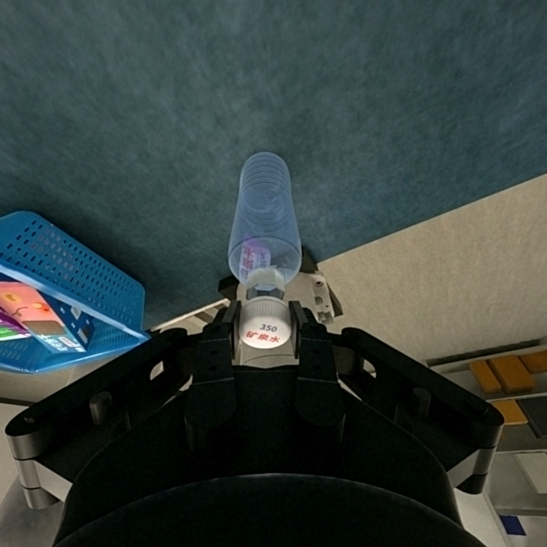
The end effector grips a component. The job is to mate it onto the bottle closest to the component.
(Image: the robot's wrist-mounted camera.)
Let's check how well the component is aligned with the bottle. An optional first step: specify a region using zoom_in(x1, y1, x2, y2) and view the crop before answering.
zoom_in(250, 260, 350, 360)
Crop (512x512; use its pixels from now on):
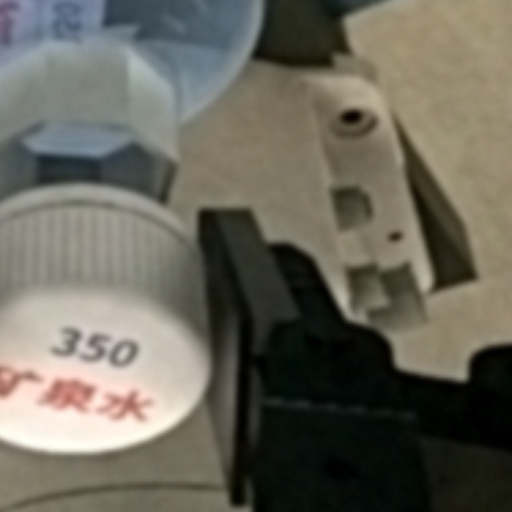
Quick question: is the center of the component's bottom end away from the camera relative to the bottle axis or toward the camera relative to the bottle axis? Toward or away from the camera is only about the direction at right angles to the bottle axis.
away
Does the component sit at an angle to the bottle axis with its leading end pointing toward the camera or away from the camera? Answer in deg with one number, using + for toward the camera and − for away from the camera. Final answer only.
-10.3
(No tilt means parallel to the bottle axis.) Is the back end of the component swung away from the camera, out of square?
No
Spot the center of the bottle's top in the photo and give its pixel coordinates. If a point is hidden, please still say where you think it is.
(77, 181)
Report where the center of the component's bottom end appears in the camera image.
(77, 272)
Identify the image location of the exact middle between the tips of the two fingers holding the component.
(77, 293)
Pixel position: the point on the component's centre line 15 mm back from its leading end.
(77, 367)
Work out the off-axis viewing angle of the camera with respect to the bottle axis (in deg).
54.5 degrees
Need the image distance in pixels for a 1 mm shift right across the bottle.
7.5
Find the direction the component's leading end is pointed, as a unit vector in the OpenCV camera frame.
[-0.03, -0.62, 0.78]
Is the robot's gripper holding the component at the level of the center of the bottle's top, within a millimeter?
no
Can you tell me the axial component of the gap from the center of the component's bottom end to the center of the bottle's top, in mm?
10 mm
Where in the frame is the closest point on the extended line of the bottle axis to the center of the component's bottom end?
(76, 245)
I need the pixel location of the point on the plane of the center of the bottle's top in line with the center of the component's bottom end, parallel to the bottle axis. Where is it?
(77, 209)
